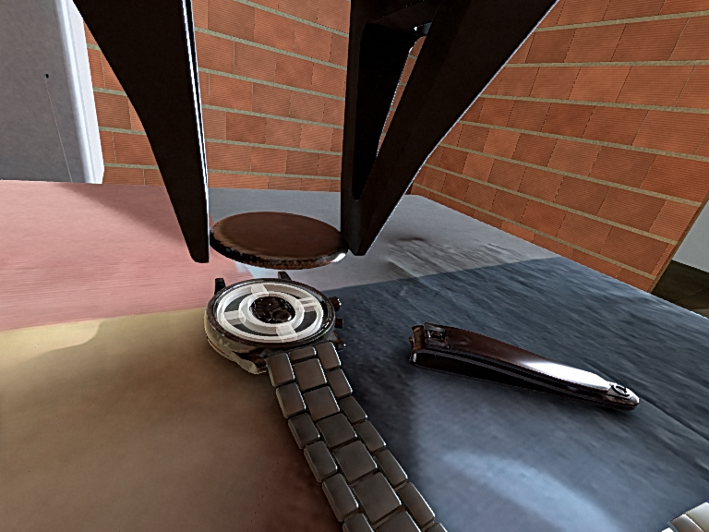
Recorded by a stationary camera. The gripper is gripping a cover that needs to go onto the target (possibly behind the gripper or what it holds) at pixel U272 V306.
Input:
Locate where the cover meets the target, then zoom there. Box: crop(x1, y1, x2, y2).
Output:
crop(130, 200, 410, 480)
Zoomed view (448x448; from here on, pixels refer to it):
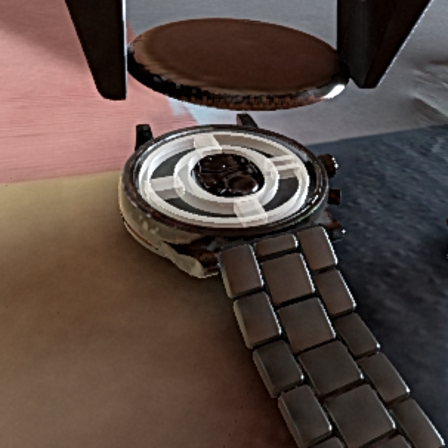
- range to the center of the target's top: 12.1 cm
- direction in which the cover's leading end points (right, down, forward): [-0.16, 0.89, 0.43]

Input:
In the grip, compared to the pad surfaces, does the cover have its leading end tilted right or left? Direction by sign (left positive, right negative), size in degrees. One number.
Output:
0
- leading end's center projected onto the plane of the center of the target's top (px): [230, 198]
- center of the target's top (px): [227, 170]

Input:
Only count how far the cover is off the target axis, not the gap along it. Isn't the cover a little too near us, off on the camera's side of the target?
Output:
Yes

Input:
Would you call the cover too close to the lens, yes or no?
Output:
Yes
